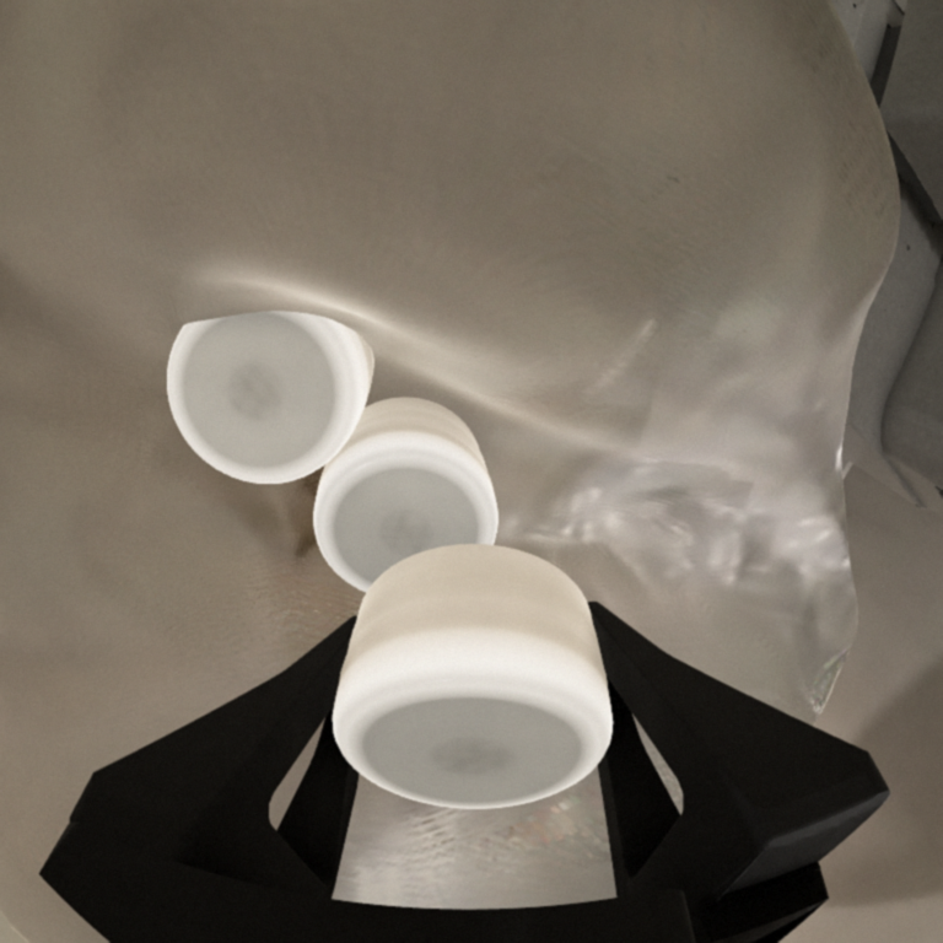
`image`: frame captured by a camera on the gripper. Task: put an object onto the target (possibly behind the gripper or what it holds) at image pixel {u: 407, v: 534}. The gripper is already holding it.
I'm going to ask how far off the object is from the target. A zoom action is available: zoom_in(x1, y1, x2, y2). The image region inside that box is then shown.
zoom_in(140, 330, 630, 820)
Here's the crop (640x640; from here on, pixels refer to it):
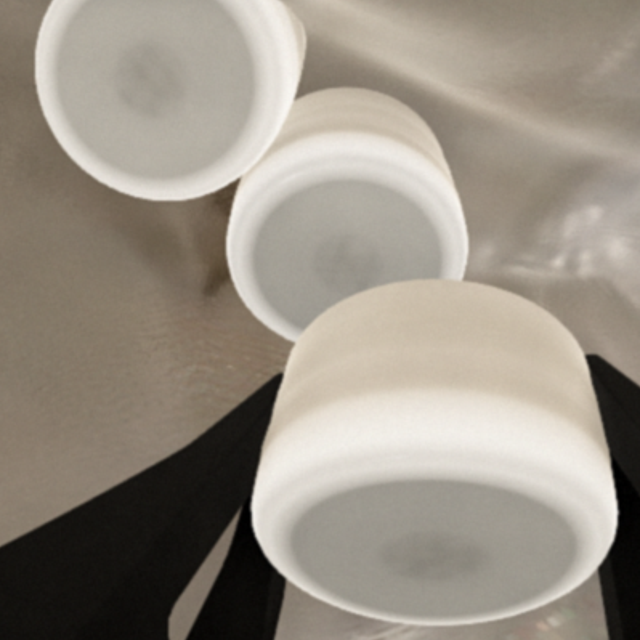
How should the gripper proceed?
Swing the object's tail end 9 degrees right, pivoting on its leading end. Move the object 13.1 mm left and 8.8 mm to the near side. Then push it straight on.
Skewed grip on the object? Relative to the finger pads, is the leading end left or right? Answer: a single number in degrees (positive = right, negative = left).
1
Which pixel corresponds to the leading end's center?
(437, 403)
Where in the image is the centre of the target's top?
(349, 267)
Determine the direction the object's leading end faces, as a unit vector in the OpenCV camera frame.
[0.02, -0.44, 0.90]
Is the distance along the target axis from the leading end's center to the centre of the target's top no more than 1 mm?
No
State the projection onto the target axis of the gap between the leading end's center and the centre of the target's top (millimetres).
33.7 mm
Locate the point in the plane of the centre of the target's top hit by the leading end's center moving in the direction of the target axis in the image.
(414, 293)
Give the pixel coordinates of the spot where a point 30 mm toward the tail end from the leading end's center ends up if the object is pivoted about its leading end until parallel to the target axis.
(467, 548)
